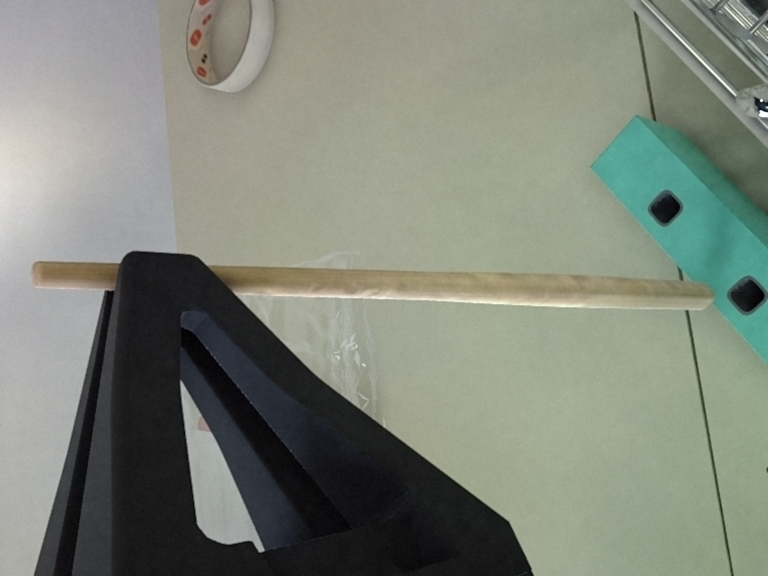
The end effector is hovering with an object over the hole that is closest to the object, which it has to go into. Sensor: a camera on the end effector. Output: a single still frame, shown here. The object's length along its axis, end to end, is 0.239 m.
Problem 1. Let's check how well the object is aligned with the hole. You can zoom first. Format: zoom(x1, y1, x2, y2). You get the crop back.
zoom(608, 240, 768, 400)
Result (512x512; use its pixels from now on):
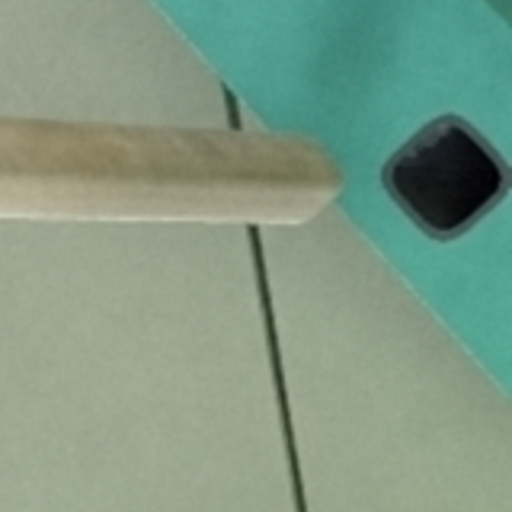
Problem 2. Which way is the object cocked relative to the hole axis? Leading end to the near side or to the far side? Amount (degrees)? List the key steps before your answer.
Leading end at (303, 178)
50 mm back along its center line: (78, 171)
If it were straight, that would be at (97, 170)
The difference has a component of 18.7 px to the far side
At about 9.21 px/mm, that's 18.7 / 9.21 = 2.0 mm
Its rear end leans asin(2.0 / 50) = 2° that way, so its leading end points to the near side
=> 2° to the near side
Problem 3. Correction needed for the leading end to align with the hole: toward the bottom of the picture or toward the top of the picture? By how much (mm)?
0.9 mm up
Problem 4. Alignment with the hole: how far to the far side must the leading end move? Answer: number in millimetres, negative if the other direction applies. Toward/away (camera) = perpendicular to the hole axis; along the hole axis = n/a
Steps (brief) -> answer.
Leading end at (303, 178), hole at (445, 177)
Gap along the axis ≈ 5.8 mm
Pushed straight in, it lands at (324, 179)
Its miss has a component of 121.1 px to the far side
Scale that way ≈ 8.84 px/mm
Offset = 121.1 / 8.84 = 13.7 mm
=> -13.7
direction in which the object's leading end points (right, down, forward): [0.73, 0.02, 0.68]
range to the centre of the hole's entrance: 31.9 cm
